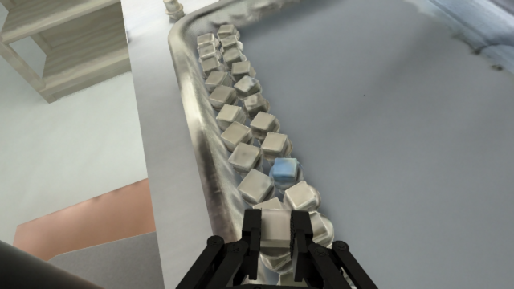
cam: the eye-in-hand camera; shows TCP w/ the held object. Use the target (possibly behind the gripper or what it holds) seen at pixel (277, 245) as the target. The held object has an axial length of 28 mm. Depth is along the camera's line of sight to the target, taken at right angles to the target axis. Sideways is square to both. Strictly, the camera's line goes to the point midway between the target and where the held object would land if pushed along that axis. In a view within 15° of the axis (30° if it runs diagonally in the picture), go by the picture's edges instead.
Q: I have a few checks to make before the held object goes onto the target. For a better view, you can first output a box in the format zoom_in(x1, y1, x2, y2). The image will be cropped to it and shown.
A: zoom_in(210, 169, 330, 289)
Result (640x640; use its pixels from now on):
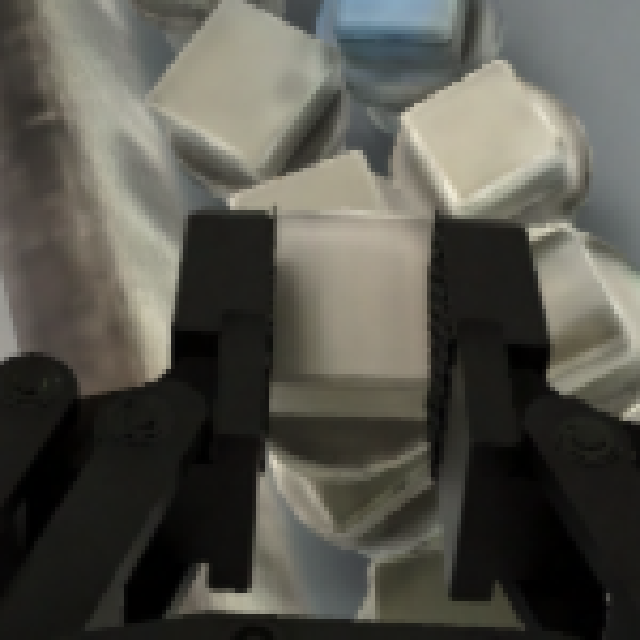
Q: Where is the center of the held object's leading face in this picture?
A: (335, 396)
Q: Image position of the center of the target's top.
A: (359, 408)
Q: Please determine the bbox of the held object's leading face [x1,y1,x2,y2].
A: [247, 311, 424, 486]
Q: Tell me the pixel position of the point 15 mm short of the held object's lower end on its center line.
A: (342, 345)
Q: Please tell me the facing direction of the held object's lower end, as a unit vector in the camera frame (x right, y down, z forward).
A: [-0.01, 0.60, 0.80]
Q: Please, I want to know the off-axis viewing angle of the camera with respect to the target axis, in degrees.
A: 23
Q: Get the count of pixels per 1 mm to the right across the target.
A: 8.5
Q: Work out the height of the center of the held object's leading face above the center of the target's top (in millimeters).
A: 15.1
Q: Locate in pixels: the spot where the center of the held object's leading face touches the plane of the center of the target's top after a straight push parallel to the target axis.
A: (358, 445)
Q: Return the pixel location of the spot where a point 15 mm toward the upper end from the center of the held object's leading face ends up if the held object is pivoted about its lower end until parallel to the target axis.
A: (310, 342)
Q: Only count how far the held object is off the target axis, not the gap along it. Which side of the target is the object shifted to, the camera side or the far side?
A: The camera side, 3.9 mm.
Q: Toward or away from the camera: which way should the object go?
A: Away from the camera
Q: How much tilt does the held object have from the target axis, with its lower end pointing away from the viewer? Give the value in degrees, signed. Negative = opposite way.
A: +7
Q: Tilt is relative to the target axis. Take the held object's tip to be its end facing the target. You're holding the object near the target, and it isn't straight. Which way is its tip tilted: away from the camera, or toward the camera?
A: away
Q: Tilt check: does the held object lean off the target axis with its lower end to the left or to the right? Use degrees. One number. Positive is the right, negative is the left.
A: -11
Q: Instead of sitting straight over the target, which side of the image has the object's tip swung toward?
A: Left
